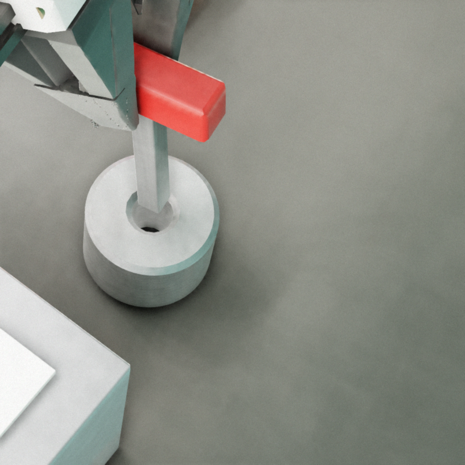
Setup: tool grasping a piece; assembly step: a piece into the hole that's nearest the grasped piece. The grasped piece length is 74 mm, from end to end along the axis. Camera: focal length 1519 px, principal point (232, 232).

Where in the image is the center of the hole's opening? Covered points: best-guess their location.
(152, 210)
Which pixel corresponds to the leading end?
(154, 200)
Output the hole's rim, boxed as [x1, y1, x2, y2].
[127, 188, 177, 233]
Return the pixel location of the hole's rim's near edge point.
(149, 233)
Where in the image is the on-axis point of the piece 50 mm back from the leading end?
(148, 113)
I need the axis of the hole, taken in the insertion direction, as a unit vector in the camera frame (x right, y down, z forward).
[-0.11, 0.41, 0.91]
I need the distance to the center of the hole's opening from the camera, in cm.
49.5 cm
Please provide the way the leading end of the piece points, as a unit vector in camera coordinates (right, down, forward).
[-0.01, 0.49, 0.87]
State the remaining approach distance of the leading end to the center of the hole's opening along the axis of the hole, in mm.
5 mm
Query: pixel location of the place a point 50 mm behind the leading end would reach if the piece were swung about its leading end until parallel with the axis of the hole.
(165, 127)
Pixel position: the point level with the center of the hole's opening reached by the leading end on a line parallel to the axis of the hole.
(153, 206)
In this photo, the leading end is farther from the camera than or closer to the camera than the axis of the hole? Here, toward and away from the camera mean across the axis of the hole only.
farther
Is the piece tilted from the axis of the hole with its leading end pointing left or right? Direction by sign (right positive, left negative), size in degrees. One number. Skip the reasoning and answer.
6
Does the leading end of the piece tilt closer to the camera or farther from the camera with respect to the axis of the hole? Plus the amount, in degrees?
closer, 5°
